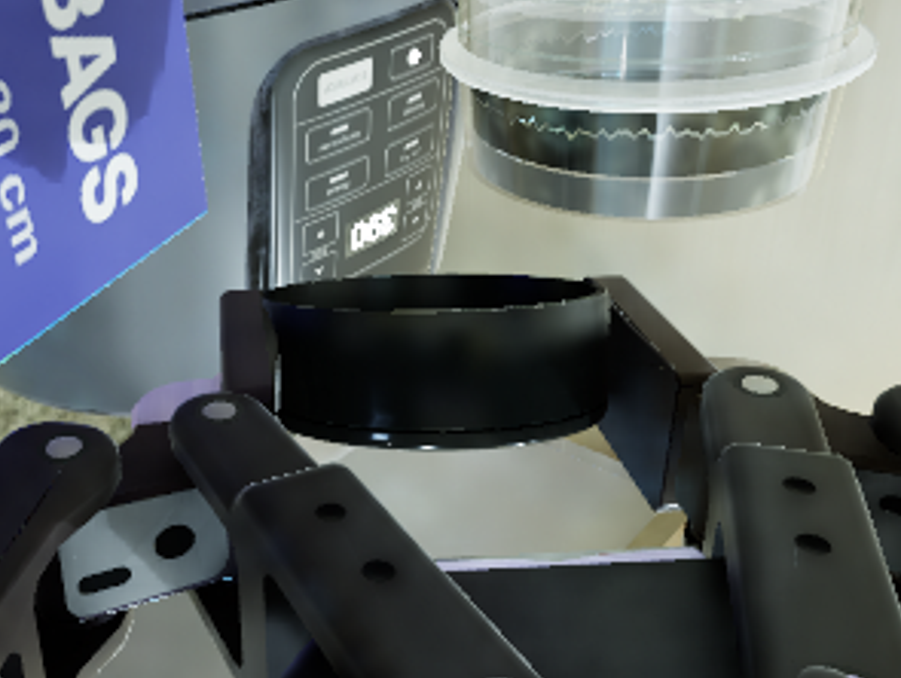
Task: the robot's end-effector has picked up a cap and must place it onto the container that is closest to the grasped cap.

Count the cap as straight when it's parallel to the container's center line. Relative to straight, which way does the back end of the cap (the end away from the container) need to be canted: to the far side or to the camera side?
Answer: Far side
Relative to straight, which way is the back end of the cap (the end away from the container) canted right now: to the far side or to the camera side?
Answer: Camera side
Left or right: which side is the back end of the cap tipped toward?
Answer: Right
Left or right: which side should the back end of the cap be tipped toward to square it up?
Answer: Left
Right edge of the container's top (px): (821, 152)
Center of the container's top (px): (635, 153)
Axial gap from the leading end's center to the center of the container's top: 22 mm
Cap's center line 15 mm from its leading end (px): (429, 382)
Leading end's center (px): (428, 289)
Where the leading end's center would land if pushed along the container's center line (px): (426, 162)
